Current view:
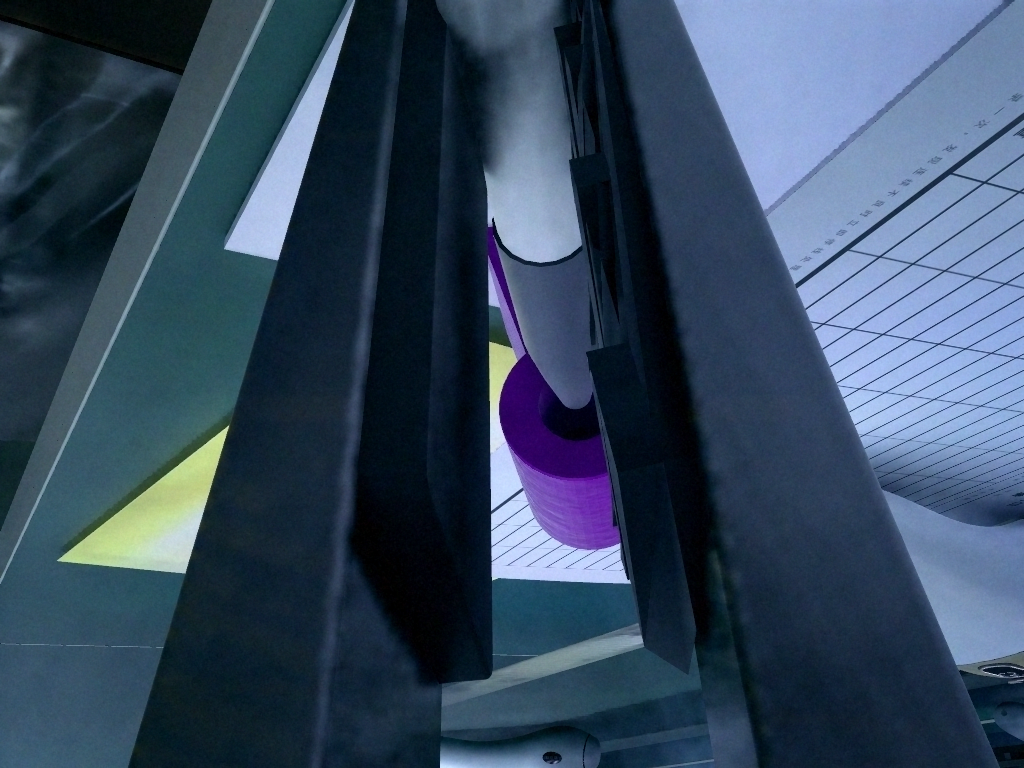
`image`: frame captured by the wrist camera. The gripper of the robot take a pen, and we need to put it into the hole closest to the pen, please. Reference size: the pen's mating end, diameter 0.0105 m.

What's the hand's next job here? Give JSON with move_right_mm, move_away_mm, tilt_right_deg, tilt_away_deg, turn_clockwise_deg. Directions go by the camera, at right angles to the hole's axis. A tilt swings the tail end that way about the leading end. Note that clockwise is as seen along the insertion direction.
{"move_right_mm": 0.1, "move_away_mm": -0.2, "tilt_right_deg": 0, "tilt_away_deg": 2, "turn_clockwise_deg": 0}
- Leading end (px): (575, 395)
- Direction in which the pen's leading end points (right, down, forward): [0.13, 0.37, 0.92]
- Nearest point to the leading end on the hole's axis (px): (576, 396)
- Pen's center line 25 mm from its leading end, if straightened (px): (563, 317)
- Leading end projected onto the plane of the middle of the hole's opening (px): (576, 402)
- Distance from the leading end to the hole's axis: 0 mm
